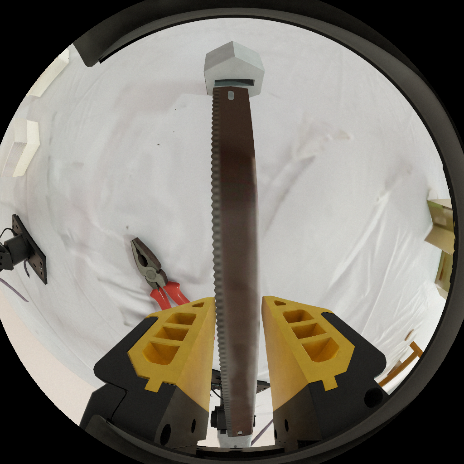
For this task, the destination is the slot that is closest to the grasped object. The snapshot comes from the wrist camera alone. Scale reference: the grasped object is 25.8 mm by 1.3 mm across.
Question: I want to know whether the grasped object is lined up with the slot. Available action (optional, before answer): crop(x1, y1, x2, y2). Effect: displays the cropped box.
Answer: crop(160, 70, 290, 200)
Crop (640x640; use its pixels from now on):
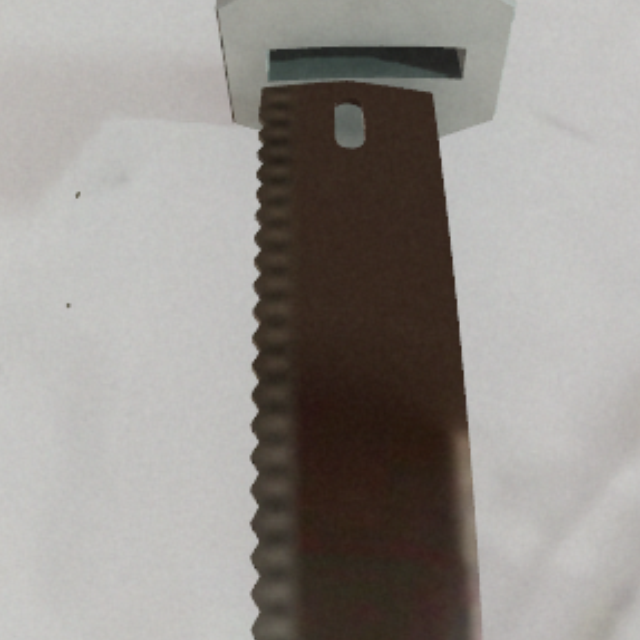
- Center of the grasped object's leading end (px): [347, 83]
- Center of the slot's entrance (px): [366, 62]
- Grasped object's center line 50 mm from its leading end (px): [357, 332]
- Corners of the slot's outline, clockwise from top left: [264, 50], [466, 48], [462, 79], [268, 81]
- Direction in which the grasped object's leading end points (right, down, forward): [-0.03, -1.00, 0.03]
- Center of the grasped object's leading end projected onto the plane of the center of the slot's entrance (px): [345, 53]
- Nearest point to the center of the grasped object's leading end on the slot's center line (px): [368, 92]

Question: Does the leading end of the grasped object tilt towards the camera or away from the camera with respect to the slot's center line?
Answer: Towards

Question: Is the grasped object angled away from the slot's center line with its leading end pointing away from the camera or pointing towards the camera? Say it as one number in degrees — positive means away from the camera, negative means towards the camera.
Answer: -3

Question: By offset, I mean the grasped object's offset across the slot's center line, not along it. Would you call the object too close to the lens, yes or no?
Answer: Yes

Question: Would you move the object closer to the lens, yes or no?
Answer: No

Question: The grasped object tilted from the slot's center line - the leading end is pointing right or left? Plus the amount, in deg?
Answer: Right, 1°

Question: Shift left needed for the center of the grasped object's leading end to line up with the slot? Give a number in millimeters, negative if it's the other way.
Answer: -3

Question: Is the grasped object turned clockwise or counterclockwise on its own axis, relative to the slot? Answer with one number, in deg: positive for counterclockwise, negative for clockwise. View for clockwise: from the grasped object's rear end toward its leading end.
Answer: -4

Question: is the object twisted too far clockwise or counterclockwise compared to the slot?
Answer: clockwise
